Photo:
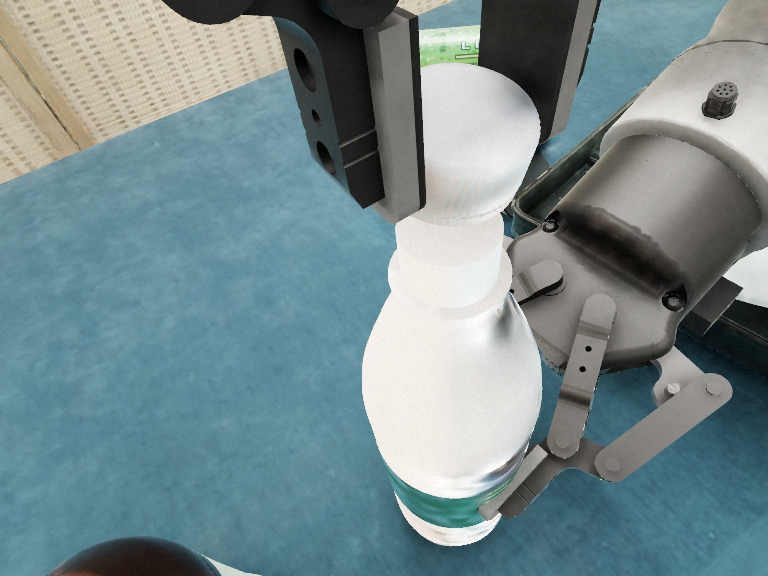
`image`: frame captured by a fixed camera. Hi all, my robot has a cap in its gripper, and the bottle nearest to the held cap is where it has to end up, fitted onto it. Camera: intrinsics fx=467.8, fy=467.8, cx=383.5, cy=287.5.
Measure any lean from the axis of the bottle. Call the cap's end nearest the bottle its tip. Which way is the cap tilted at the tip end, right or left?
Left
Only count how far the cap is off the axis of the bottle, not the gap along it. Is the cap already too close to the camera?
No
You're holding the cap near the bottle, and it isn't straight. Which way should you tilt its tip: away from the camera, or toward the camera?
toward
